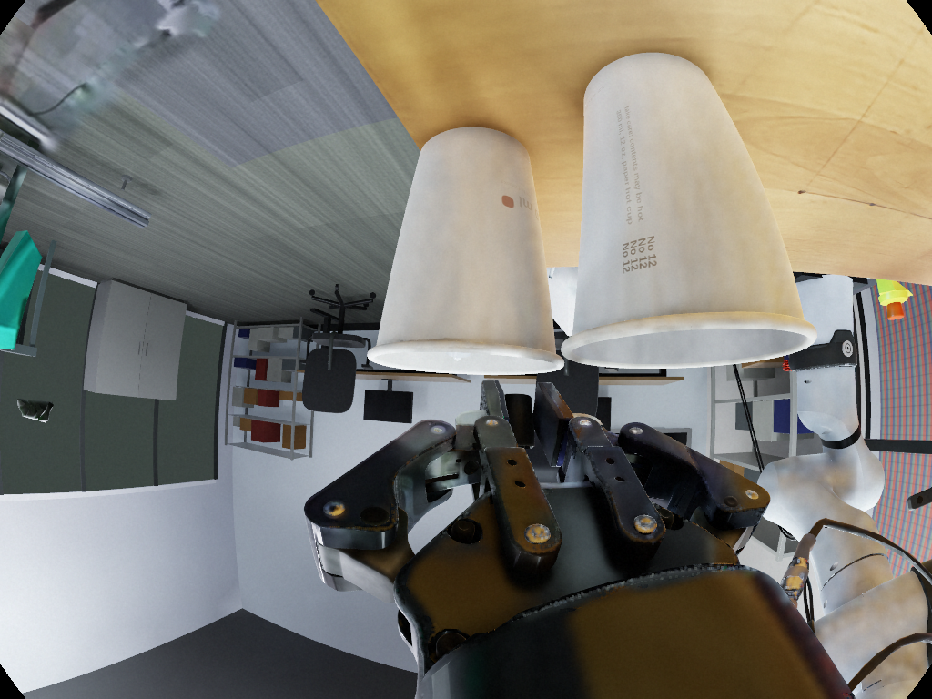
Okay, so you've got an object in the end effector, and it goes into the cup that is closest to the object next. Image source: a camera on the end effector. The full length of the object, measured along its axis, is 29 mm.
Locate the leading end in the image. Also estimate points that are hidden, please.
x=514, y=397
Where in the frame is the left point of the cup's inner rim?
x=376, y=362
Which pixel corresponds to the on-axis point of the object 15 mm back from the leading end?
x=514, y=429
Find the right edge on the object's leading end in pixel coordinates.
x=531, y=397
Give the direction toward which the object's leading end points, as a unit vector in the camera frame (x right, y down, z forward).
[0.03, -0.94, 0.35]
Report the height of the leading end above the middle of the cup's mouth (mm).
13.3 mm
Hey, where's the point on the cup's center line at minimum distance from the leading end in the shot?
x=464, y=395
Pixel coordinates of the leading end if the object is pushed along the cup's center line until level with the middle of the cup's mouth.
x=515, y=368
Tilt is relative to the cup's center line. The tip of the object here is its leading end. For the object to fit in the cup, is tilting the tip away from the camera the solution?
No
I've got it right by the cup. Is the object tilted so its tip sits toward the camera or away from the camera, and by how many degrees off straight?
Tip away from the camera, 12°
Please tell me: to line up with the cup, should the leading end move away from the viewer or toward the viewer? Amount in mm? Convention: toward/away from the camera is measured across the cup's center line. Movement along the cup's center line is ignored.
Can't tell exactly from this view: somewhere between 18.0 mm toward and 2.0 mm toward. A closer look or another angle would help.
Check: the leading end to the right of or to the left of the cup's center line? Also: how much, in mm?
Right, 22.8 mm
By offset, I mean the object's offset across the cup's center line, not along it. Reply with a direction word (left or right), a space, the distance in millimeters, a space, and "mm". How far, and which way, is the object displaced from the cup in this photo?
right 22.8 mm
